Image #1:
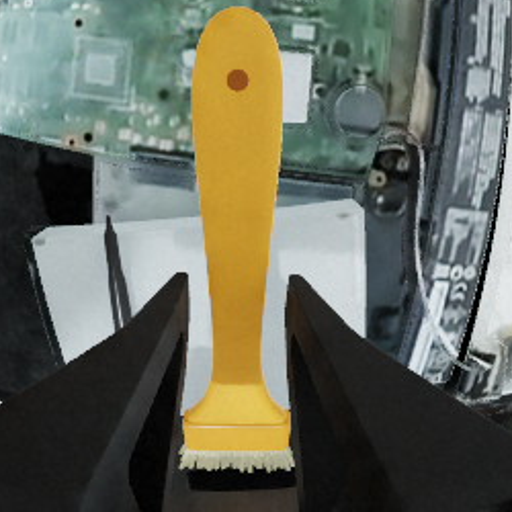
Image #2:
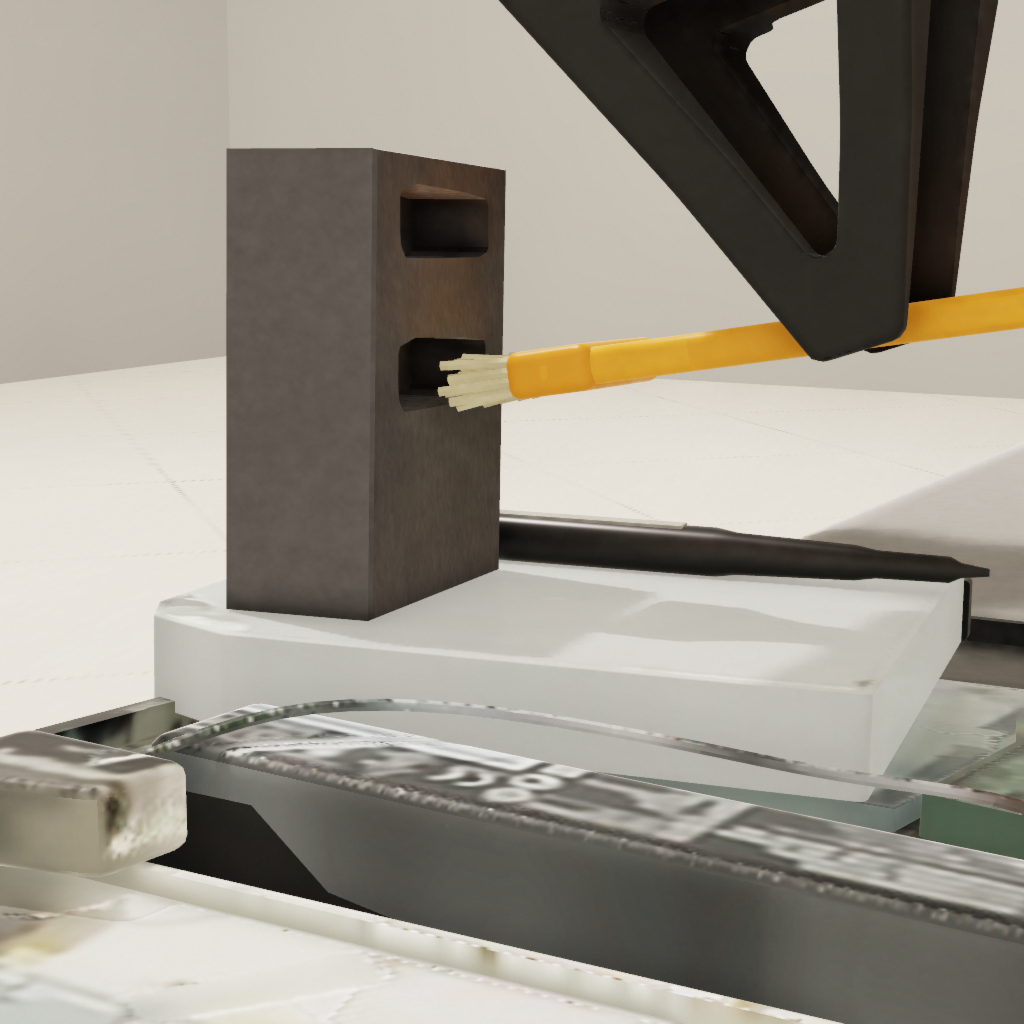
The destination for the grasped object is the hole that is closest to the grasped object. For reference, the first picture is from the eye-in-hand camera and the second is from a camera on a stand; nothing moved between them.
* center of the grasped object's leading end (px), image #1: (236, 463)
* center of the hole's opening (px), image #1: (245, 479)
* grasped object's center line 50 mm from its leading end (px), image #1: (237, 358)
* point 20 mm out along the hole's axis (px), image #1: (239, 438)
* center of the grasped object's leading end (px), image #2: (485, 380)
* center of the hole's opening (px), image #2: (444, 370)
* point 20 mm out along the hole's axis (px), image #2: (555, 375)
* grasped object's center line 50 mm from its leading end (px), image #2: (763, 342)
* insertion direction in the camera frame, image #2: [-0.94, -0.06, 0.33]
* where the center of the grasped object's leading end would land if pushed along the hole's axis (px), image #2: (449, 379)
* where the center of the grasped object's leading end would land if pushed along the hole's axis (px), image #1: (238, 476)
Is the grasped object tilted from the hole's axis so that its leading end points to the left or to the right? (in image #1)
left
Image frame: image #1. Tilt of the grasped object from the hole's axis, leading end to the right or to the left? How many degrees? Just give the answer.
left, 5°
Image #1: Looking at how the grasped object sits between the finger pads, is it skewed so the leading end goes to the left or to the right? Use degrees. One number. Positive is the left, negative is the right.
-1
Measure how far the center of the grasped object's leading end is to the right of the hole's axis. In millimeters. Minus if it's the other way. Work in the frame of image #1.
-2
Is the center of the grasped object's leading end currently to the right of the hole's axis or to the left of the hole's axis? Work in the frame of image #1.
left
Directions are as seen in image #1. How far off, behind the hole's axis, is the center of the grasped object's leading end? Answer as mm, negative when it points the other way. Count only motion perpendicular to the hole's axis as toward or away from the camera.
2
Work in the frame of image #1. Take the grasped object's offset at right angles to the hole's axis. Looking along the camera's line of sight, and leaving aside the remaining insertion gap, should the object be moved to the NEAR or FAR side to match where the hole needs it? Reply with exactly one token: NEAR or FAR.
NEAR
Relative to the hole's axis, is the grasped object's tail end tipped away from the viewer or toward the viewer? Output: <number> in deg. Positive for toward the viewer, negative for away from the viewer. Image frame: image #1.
10
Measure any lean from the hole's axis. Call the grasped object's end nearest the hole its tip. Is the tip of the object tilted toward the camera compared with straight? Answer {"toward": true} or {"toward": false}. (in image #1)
{"toward": false}
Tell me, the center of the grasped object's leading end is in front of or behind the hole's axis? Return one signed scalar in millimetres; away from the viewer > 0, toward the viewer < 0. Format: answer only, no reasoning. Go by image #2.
2
